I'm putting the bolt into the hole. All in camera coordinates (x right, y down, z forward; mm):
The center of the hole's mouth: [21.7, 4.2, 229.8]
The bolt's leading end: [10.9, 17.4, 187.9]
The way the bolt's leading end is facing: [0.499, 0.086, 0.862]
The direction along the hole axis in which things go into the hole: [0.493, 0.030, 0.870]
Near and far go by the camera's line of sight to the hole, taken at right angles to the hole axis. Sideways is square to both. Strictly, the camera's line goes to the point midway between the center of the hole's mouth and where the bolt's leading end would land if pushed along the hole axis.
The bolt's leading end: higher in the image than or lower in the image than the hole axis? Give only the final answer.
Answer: lower
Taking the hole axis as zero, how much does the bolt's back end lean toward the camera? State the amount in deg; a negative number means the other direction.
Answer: -0.3
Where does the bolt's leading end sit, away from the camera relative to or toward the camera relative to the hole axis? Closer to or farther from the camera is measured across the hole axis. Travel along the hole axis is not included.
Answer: toward
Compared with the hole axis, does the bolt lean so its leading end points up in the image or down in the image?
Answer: down
